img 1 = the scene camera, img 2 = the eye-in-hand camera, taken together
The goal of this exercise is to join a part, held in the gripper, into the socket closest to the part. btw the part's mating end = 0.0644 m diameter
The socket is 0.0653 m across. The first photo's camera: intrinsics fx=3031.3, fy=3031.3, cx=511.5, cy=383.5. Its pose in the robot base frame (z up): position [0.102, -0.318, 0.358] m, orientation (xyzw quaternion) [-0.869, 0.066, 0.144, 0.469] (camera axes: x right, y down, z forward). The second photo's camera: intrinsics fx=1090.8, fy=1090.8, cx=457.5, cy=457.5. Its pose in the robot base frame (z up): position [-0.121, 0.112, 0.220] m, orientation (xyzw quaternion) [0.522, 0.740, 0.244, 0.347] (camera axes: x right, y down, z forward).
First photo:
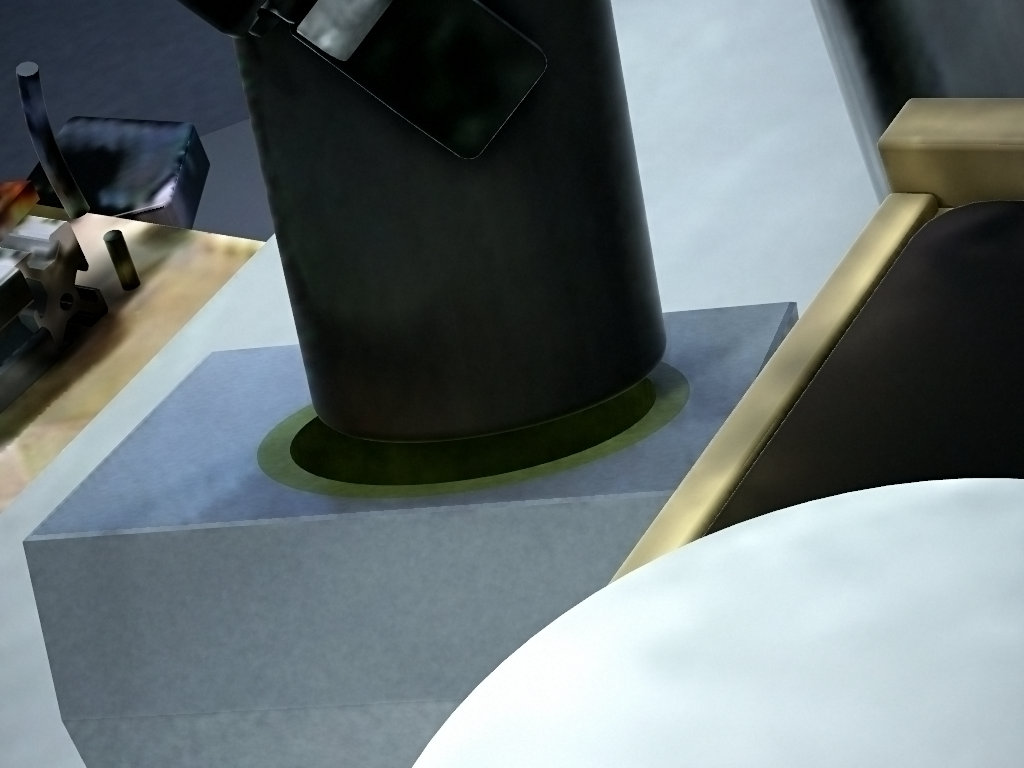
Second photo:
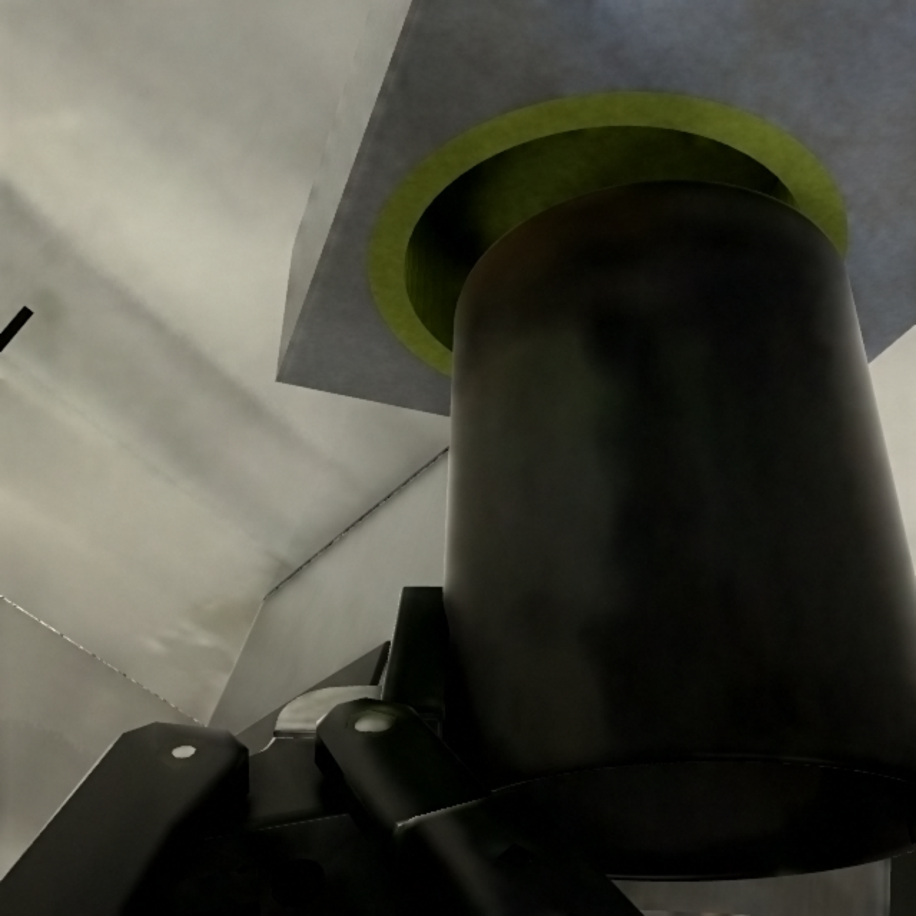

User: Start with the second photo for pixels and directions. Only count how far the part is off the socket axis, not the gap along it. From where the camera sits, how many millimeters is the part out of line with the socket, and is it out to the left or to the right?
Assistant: 6.7 mm, to the right

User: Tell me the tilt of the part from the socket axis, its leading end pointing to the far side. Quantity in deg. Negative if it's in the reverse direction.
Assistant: 1

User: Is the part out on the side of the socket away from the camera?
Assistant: Yes

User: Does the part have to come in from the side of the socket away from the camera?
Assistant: Yes
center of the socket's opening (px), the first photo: (472, 418)
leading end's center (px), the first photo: (492, 383)
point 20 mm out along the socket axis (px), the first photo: (454, 311)
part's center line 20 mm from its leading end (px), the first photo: (471, 277)
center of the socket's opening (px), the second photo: (601, 278)
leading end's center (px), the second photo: (645, 313)
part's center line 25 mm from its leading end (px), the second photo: (656, 441)
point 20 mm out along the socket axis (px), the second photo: (607, 379)
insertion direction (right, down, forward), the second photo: [0.02, -0.87, 0.50]
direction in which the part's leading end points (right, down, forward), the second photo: [0.02, -0.85, 0.52]
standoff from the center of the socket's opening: 3.4 mm
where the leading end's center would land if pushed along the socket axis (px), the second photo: (644, 297)
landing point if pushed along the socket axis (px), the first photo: (495, 401)

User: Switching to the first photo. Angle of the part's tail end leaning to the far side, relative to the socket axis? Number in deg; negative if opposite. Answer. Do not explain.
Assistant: 0

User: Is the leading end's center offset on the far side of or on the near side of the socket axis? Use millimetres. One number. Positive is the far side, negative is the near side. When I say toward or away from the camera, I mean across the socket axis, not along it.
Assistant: 7.9
